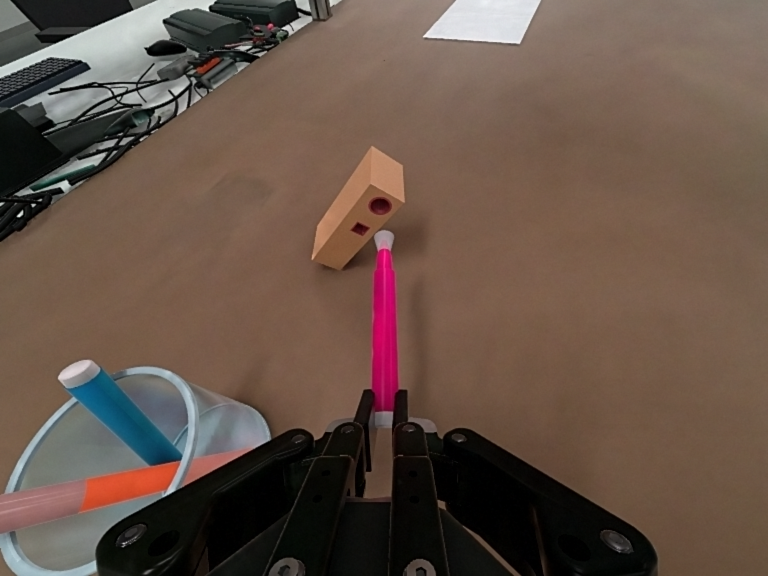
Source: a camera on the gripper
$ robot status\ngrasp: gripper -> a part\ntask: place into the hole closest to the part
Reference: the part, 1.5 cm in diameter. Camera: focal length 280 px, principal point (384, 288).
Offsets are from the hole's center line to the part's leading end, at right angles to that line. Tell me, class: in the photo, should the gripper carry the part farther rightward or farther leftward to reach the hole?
It should carry it farther leftward.
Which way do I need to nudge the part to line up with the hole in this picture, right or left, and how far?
Left, 3 mm
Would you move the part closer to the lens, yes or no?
No
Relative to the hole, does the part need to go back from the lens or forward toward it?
Back from the lens, 2 mm.
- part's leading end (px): (384, 235)
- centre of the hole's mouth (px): (380, 206)
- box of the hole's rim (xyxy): [370, 198, 389, 213]
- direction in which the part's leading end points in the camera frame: [0.00, -0.85, 0.52]
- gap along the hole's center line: 34 mm
